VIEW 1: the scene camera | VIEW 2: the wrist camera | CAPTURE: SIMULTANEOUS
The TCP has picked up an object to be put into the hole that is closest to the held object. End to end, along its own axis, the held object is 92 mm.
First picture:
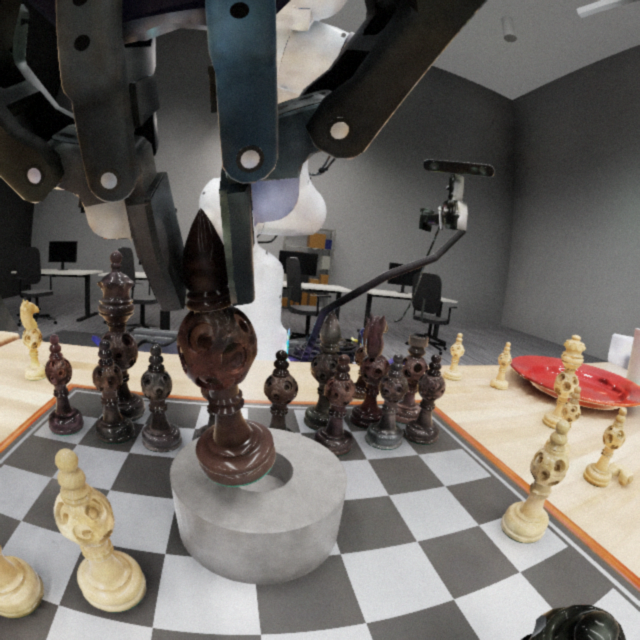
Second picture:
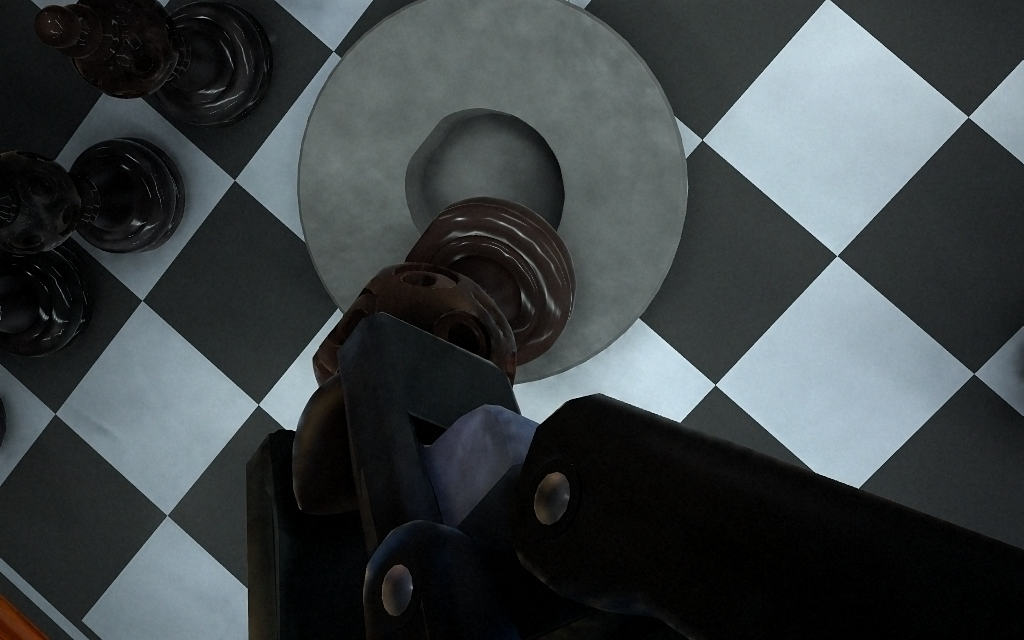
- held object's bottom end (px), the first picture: [237, 459]
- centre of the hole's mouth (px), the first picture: [258, 468]
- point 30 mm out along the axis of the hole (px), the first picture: [260, 409]
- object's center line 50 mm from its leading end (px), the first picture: [215, 339]
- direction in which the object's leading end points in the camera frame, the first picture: [0.04, 0.96, 0.29]
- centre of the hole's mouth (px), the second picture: [485, 190]
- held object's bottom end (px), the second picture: [496, 277]
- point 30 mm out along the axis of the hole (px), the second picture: [450, 191]
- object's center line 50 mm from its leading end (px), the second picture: [419, 371]
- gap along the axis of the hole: 14.4 mm
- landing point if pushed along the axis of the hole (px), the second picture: [509, 271]
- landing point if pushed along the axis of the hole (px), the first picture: [238, 487]
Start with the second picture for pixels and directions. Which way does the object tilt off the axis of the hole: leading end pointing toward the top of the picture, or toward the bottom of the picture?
up
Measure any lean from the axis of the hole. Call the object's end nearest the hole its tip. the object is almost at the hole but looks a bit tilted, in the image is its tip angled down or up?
its tip is angled up.
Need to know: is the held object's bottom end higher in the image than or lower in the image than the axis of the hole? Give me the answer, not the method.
lower
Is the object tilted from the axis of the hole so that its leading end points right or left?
right
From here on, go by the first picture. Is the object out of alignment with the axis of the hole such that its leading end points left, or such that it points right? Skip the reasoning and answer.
right
